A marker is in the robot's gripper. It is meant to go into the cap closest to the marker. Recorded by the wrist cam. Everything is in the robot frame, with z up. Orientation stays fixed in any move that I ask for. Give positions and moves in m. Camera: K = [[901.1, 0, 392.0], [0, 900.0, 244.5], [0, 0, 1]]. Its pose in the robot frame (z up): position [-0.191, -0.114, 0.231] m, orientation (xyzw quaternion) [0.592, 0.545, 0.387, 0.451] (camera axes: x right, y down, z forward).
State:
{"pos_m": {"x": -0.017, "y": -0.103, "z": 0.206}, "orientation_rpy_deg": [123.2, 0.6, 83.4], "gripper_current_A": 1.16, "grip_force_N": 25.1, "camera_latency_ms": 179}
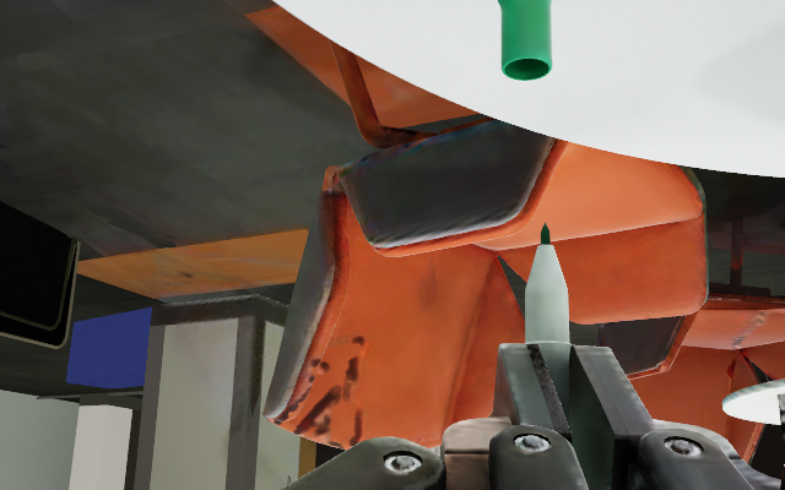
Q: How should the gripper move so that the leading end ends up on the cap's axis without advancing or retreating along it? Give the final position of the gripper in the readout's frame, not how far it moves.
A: {"x": -0.017, "y": -0.106, "z": 0.206}
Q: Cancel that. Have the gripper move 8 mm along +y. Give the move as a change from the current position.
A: {"x": 0.000, "y": 0.008, "z": 0.000}
